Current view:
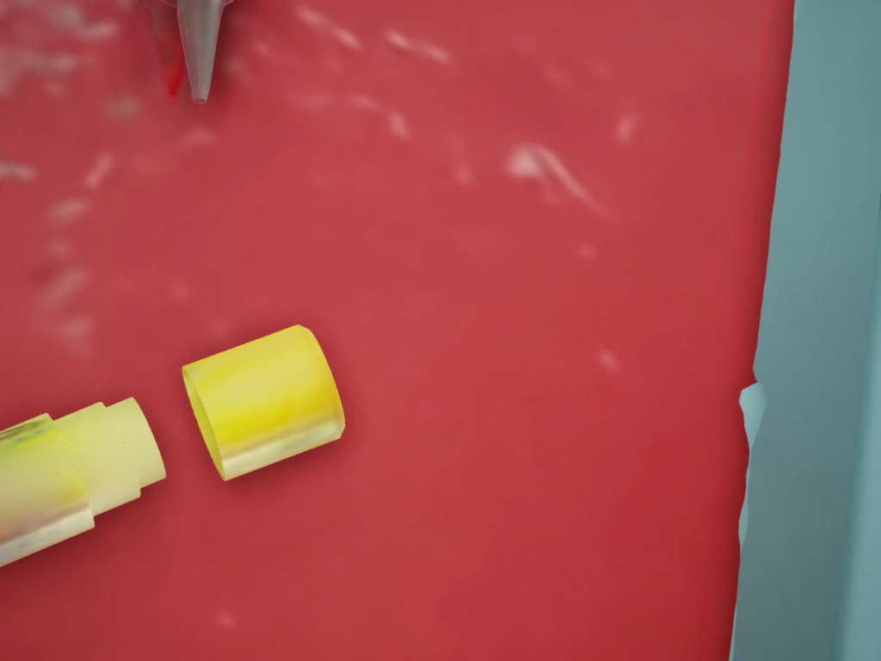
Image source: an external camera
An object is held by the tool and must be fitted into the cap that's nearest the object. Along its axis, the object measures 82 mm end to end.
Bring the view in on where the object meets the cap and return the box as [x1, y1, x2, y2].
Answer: [10, 250, 310, 550]
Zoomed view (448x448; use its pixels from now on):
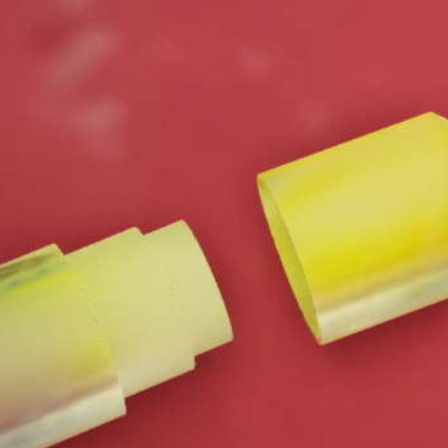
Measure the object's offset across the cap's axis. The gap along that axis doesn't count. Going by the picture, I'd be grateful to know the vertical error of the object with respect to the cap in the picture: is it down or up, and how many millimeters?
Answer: Up, 1.3 mm
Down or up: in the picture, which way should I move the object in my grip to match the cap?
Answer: down
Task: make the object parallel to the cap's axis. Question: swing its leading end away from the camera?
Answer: No
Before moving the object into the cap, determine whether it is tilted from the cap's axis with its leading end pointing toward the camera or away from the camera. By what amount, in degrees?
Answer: Away, 2.4 degrees
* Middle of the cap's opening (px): [289, 259]
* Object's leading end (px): [206, 280]
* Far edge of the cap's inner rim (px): [282, 262]
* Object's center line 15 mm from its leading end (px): [100, 324]
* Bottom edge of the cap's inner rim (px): [317, 335]
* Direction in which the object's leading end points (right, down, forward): [0.90, -0.37, 0.23]
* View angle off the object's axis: 83.3 degrees
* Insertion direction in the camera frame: [0.92, -0.34, 0.19]
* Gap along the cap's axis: 11.3 mm
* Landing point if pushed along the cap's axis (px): [287, 250]
